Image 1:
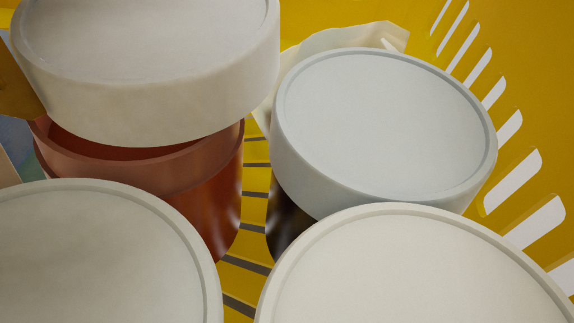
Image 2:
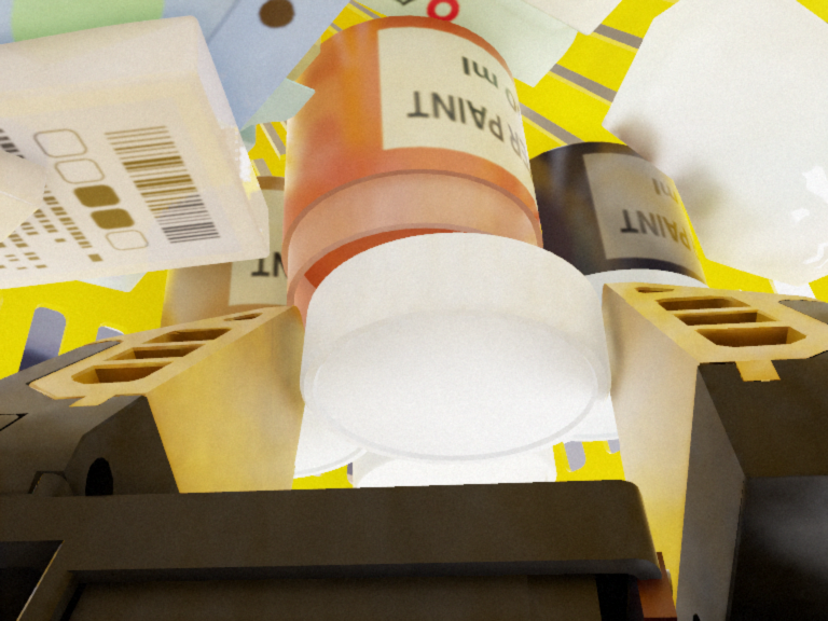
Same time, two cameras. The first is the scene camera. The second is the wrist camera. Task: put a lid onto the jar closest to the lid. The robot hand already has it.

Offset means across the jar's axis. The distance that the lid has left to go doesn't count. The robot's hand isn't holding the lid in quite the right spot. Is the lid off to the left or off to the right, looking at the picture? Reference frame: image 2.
It's off to the right.

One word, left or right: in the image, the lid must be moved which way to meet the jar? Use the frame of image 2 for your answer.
left

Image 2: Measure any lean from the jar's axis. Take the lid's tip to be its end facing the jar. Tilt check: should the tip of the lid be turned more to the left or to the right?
left

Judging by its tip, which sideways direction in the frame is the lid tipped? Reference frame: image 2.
Right

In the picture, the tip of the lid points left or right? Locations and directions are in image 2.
right

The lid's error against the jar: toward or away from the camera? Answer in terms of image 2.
Away

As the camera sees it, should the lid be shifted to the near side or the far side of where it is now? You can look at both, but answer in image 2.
the near side

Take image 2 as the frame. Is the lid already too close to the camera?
No

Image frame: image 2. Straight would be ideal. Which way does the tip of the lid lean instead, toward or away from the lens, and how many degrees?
Away from the lens, 3°
